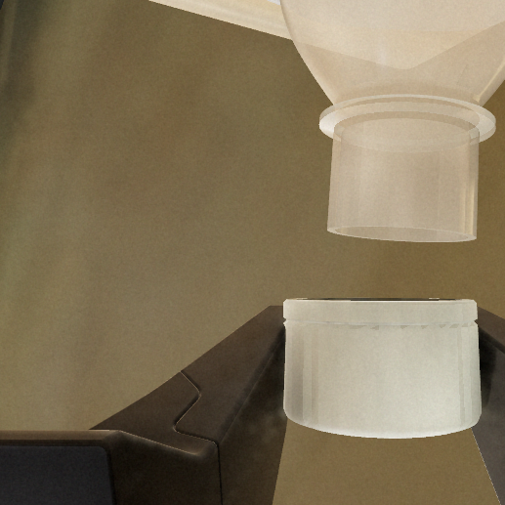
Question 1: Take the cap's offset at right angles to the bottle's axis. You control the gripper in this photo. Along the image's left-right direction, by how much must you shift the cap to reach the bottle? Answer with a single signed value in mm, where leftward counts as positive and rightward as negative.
-3 mm
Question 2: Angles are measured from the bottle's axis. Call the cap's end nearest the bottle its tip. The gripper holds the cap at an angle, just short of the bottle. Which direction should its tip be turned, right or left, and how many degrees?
Right, 4 degrees
